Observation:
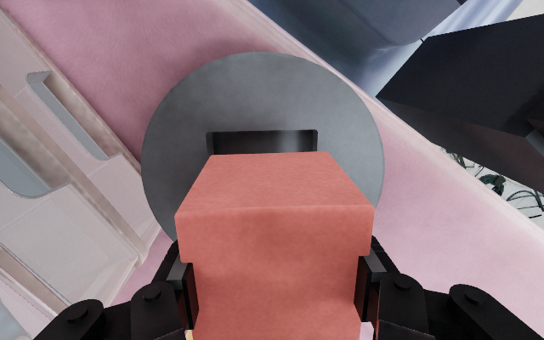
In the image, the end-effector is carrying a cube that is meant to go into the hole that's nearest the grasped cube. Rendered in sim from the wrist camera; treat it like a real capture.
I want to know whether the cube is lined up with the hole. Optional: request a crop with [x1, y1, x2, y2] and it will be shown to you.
[130, 50, 420, 340]
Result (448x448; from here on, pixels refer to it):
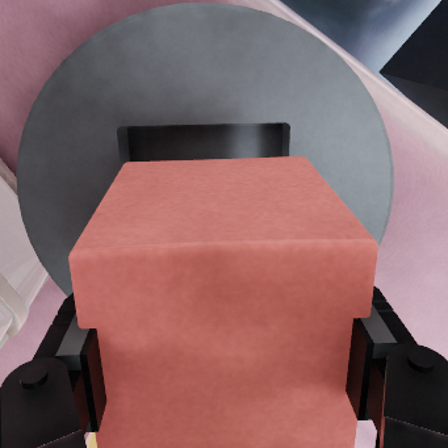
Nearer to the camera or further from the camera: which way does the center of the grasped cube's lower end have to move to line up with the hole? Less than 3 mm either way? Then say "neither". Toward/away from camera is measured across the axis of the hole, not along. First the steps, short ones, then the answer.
Leading end at (217, 241), hole at (205, 206)
Gap along the axis ≈ 26.4 mm
Pushed straight in, it lands at (217, 214)
Its miss has a component of 8.1 px further from the camera
Scale that way ≈ 1.98 px/mm
Offset = 8.1 / 1.98 = 4.1 mm
So: nearer
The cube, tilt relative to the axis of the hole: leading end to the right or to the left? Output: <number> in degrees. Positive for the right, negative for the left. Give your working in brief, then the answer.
Leading end at (217, 241)
50 mm back along its center line: (223, 321)
If it were straight, that would be at (217, 324)
The difference has a component of 5.4 px to the right
At about 3.43 px/mm, that's 5.4 / 3.43 = 1.6 mm
Its rear end leans asin(1.6 / 50) = 2° that way, so its leading end points to the left
So: -2
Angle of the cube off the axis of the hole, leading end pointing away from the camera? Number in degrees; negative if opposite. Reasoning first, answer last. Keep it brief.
Leading end at (217, 241)
50 mm back along its center line: (223, 321)
If it were straight, that would be at (217, 324)
The difference has a component of 2.8 px nearer to the camera
At about 2.81 px/mm, that's 2.8 / 2.81 = 1.0 mm
Its rear end leans asin(1.0 / 50) = 1° that way, so its leading end points further from the camera
So: +1
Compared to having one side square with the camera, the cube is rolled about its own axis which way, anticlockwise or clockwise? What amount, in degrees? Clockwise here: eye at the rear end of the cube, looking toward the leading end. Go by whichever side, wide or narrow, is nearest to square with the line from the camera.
clockwise, 2 deg
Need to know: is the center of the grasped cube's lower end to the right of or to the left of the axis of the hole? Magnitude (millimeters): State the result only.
right, 5.4 mm
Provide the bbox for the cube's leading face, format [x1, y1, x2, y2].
[122, 155, 306, 317]
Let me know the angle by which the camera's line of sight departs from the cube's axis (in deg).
27 deg
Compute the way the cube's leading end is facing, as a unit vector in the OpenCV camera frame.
[-0.04, -0.34, 0.94]
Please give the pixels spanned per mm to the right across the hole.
2.2
